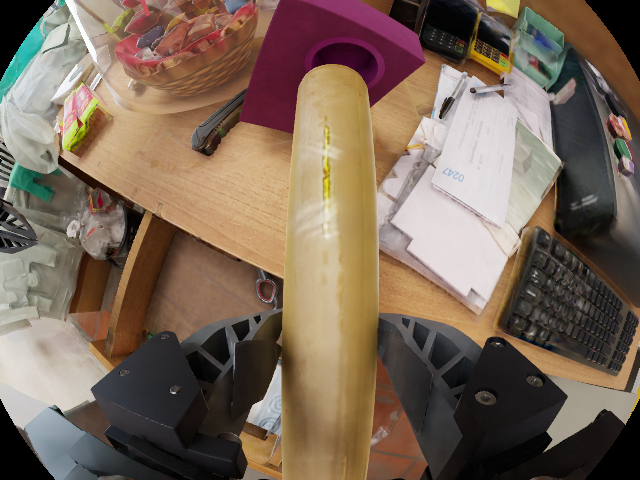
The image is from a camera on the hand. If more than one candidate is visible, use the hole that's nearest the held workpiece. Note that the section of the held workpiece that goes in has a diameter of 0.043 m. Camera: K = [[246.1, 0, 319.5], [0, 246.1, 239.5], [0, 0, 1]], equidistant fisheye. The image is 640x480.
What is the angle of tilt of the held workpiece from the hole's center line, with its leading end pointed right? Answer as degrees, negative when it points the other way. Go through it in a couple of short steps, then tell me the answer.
Leading end at [332, 88]
50 mm back along its center line: [332, 152]
If it were straight, that would be at [327, 154]
The difference has a component of 4.9 px right
At about 1.88 px/mm, that's 4.9 / 1.88 = 2.6 mm
Its back end leans asin(2.6 / 50) = 3° that way, so its leading end points left
So: -3

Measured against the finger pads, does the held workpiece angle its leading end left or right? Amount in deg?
0 degrees

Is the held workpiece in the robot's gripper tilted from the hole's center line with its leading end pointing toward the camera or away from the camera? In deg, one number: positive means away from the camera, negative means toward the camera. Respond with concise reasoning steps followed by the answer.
If it were straight, the held workpiece would be seen about 46° from end-on
It's seen about 43° from end-on
Its back end leans 46 - 43 = 3° toward the camera, so its leading end points away from the camera
So: 3

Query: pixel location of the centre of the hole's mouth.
[344, 67]

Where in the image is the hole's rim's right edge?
[377, 71]

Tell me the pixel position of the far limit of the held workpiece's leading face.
[332, 108]

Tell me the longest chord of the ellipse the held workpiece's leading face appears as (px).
64

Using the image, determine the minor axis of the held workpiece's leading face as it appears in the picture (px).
44

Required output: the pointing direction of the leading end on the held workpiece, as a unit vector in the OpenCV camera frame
[0.03, -0.98, 0.20]

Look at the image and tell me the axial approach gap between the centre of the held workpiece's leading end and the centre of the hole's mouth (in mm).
21.7

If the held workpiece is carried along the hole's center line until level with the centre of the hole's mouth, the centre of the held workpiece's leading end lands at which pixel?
[334, 66]
